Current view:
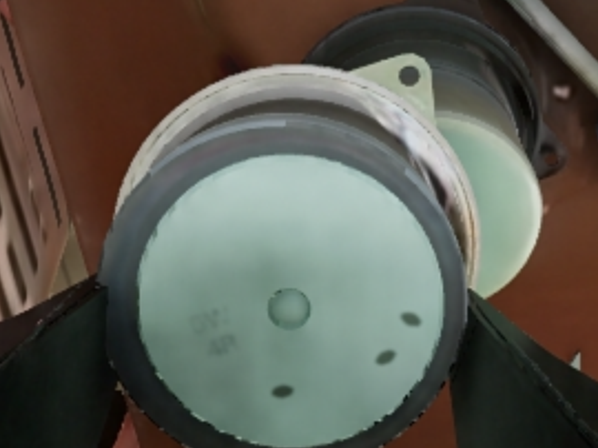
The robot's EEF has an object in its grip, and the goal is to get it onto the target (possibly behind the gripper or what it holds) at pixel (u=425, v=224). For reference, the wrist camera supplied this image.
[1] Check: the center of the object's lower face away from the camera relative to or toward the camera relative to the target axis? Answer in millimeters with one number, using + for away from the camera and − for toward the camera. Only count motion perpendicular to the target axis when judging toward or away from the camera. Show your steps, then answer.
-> Leading end at x=297, y=243, target at x=425, y=224
Gap along the axis ≈ 20.7 mm
Pushed straight on, it lands at x=303, y=195
Its miss has a component of 30.8 px toward the camera
Scale that way ≈ 3.67 px/mm
Offset = 30.8 / 3.67 = 8.4 mm
So: -8.4
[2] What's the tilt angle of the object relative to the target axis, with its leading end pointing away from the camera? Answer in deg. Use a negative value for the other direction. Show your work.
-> If it were straight, the object would be seen about 33° from end-on
It's seen about 18° from end-on
Its rear end leans 33 - 18 = 15° toward the camera, so its leading end points away from the camera
So: +15
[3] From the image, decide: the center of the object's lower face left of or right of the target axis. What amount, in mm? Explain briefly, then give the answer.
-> Leading end at x=297, y=243, target at x=425, y=224
Gap along the axis ≈ 20.7 mm
Pushed straight on, it lands at x=303, y=195
Its miss has a component of 121.0 px left
Scale that way ≈ 4.22 px/mm
Offset = 121.0 / 4.22 = 28.7 mm
So: 28.7 mm left
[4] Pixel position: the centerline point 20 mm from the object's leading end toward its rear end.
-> x=292, y=276
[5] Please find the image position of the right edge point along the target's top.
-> x=542, y=222
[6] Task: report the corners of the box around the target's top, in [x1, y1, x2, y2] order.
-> [312, 120, 541, 318]
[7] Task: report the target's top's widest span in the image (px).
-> 231
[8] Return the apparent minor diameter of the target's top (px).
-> 197
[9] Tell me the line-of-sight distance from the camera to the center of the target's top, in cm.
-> 18.6 cm
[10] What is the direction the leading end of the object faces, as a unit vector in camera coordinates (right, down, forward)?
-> [0.01, -0.18, 0.98]
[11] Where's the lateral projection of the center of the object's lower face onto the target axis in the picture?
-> x=433, y=274
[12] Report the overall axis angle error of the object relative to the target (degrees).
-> 15
